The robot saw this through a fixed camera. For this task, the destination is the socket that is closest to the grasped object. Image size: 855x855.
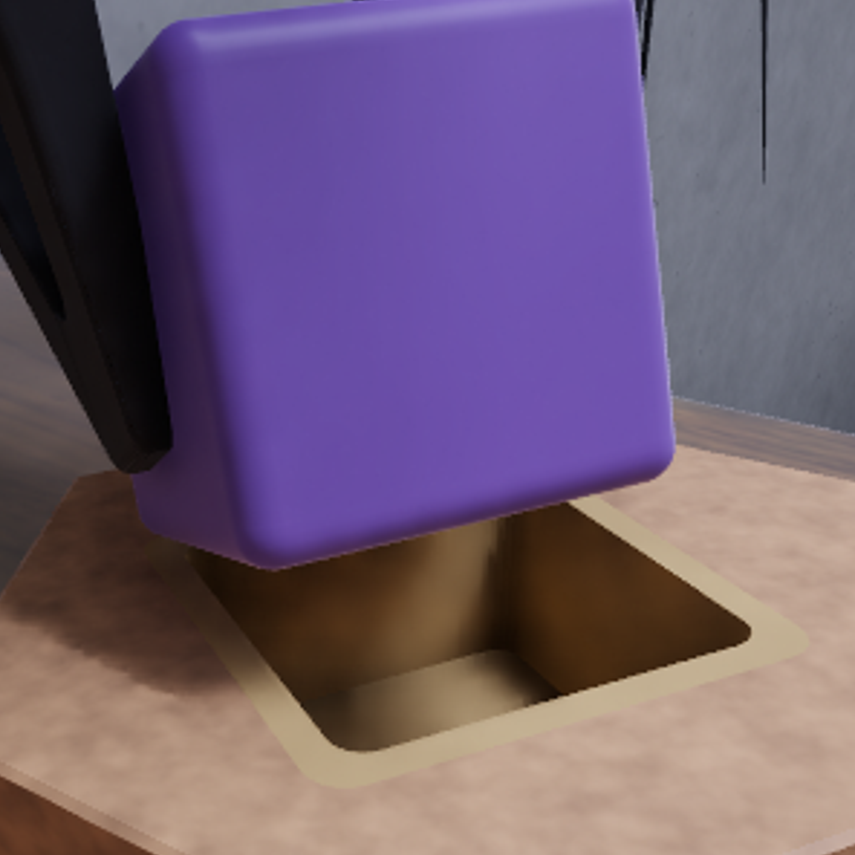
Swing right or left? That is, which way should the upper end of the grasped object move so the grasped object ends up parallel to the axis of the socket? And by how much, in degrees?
Right, 9°
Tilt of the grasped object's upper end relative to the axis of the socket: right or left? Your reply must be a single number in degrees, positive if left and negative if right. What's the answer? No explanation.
9
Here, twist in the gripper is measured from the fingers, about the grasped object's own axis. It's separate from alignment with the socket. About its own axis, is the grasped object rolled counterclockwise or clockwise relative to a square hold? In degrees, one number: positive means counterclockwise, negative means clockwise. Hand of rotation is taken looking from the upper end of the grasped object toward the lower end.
1
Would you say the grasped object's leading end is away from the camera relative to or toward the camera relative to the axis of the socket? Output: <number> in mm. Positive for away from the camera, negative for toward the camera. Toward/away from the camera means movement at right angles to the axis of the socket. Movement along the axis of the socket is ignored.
1.0
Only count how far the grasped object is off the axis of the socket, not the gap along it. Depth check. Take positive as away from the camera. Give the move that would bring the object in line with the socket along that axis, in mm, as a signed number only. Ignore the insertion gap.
-1.0
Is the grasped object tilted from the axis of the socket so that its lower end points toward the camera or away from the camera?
Toward
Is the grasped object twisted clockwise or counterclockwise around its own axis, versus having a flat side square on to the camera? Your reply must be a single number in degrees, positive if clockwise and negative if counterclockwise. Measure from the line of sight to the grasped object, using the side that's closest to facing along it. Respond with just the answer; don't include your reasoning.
-23
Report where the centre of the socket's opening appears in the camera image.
(447,588)
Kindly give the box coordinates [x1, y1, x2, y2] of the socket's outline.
[177, 469, 768, 761]
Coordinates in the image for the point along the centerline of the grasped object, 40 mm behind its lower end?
(319,80)
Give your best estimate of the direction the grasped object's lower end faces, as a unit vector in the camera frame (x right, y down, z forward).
[0.18, 0.95, 0.26]
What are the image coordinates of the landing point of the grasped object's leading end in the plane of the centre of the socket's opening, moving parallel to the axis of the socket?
(385,583)
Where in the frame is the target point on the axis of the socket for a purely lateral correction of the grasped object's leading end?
(449,516)
